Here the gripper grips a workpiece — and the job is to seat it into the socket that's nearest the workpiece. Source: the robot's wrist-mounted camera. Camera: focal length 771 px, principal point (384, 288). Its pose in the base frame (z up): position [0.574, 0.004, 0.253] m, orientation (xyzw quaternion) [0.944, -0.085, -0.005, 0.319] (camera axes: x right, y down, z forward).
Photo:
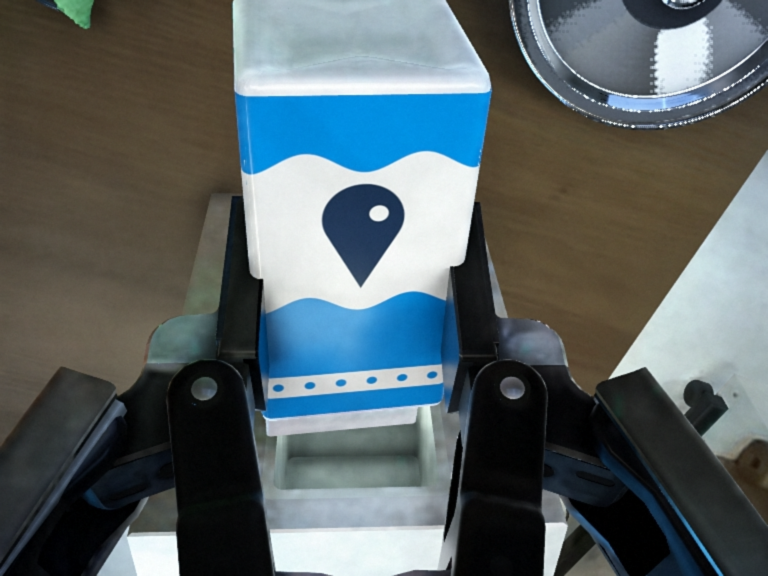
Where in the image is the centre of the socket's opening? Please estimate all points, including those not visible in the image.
(355, 425)

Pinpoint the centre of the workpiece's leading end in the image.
(341, 427)

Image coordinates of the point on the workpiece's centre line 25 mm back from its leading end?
(343, 360)

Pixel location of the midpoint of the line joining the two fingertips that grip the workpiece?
(355, 223)

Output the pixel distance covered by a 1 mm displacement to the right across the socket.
3.8

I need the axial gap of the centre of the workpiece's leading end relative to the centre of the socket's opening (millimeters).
4.3

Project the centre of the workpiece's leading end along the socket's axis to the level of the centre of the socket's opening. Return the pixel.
(341, 438)

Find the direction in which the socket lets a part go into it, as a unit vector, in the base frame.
[-0.20, -0.98, 0.00]

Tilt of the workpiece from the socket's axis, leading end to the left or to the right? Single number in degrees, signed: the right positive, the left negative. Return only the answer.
-0.8

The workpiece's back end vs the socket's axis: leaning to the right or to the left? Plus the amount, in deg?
0.8° right

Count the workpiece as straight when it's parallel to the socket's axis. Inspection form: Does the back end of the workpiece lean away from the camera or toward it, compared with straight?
The back end leans 4.1° toward the camera.

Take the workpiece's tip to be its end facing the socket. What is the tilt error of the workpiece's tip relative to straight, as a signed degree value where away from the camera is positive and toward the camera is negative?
+4.1°

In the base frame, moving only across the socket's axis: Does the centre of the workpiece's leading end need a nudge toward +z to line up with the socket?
No

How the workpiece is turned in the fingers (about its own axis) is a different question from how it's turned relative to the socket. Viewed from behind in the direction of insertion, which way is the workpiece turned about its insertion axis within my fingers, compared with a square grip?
Anticlockwise

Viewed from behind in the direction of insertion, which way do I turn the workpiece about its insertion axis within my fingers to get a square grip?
Clockwise

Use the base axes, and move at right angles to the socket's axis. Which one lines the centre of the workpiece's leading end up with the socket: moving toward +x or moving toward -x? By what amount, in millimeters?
3.6 mm +x

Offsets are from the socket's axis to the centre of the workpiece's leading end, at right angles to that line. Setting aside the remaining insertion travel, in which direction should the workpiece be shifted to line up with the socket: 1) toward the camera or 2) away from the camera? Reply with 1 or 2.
2

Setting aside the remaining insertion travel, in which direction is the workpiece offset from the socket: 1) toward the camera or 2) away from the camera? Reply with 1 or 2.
1

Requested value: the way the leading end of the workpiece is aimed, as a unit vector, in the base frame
[-0.21, -0.97, -0.07]

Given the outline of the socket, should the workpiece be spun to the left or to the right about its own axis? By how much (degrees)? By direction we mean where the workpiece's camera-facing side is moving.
5.9° left

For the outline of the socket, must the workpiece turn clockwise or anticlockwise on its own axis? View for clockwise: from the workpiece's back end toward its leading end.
Clockwise

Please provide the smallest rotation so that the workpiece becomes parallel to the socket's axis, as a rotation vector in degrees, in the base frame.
[-4, 1, 1]

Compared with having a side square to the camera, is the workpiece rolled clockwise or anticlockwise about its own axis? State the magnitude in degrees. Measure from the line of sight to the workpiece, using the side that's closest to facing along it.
7.5° anticlockwise
